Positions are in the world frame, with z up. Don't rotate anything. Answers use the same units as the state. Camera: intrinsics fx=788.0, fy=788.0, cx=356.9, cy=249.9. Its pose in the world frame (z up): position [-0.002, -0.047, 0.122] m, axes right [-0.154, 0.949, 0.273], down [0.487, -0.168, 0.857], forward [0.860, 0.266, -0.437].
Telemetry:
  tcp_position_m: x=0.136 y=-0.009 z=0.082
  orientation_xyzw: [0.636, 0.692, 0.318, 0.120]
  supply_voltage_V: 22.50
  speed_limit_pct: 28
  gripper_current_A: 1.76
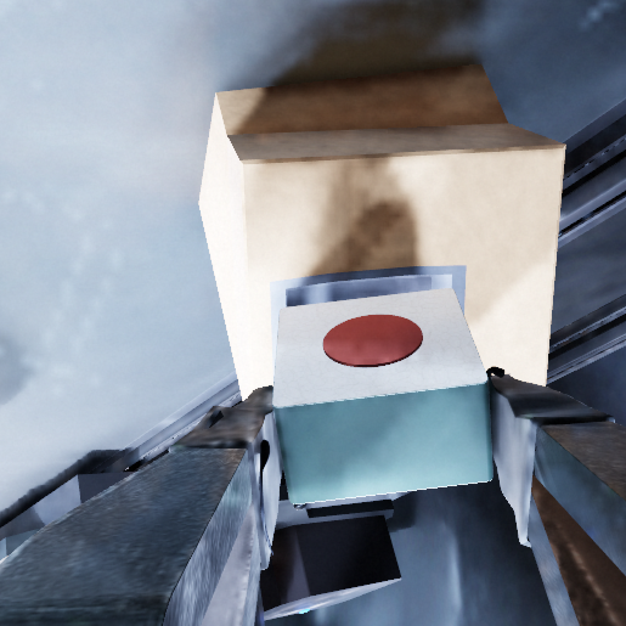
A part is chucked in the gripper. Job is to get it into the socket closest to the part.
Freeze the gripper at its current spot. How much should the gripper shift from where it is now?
x=0.000 y=0.000 z=0.000
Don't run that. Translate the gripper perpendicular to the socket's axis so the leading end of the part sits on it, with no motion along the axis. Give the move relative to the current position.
x=0.000 y=0.002 z=0.000
